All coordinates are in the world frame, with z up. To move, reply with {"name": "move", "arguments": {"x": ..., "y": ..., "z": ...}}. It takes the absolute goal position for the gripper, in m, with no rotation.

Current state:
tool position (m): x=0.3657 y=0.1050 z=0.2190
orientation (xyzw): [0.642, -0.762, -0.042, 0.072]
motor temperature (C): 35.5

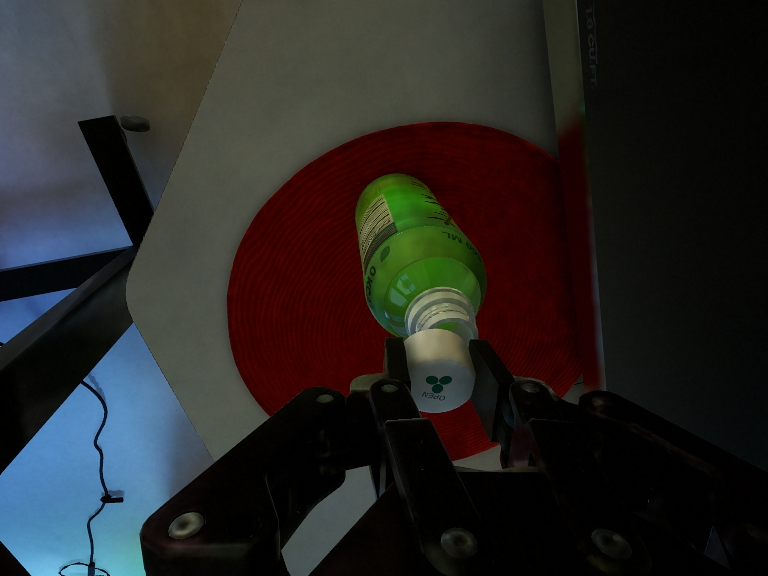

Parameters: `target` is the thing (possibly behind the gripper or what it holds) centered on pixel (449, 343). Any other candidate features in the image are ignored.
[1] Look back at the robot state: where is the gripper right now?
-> x=0.3657 y=0.1050 z=0.2190
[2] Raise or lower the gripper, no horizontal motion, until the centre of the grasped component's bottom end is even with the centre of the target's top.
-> {"name": "move", "arguments": {"x": 0.3657, "y": 0.1050, "z": 0.2135}}
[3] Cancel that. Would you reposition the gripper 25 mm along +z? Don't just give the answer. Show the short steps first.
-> Now at x=0.3657 y=0.1050 z=0.2190
Move by x=0.0000 y=0.0000 z=0.0250
x: 0.3657 + 0.0000 = 0.3657
y: 0.1050 + 0.0000 = 0.1050
z: 0.2190 + 0.0250 = 0.2440
Final answer: {"name": "move", "arguments": {"x": 0.3657, "y": 0.1050, "z": 0.2440}}
